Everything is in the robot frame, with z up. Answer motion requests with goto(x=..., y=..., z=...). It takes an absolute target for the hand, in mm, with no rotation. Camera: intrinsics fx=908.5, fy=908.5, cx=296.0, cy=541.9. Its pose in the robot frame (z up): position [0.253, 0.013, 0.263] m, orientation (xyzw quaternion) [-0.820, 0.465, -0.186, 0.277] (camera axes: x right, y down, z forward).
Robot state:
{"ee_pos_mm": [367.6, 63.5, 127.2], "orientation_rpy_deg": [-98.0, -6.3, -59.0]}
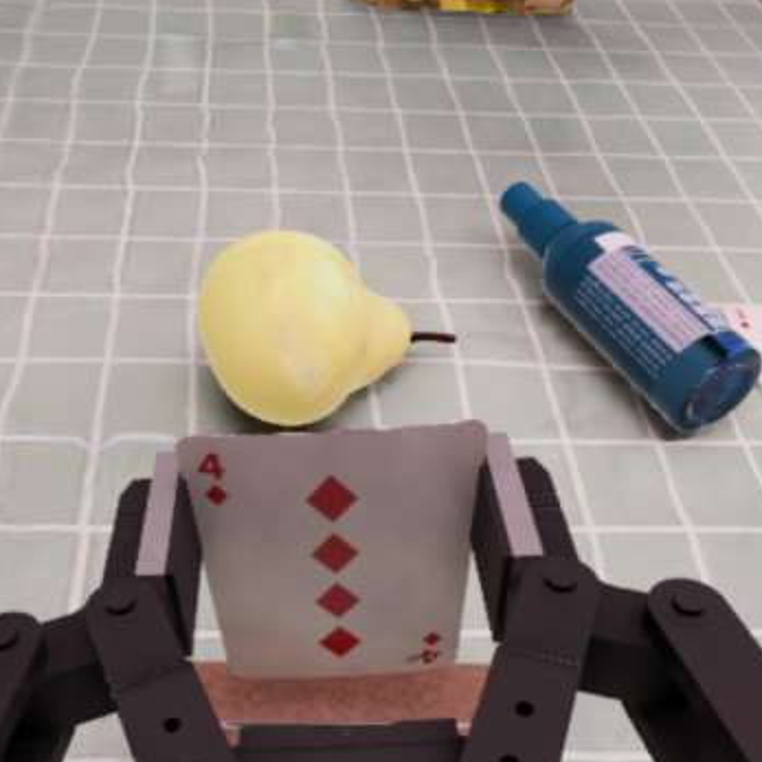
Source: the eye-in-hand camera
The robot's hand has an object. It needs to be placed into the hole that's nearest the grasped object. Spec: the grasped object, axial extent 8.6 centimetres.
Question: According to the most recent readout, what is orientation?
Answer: [-98.0, -6.3, -59.0]
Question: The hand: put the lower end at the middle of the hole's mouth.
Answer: goto(x=361.2, y=60.0, z=111.6)
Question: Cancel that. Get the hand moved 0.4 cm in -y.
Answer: goto(x=367.6, y=59.5, z=127.2)
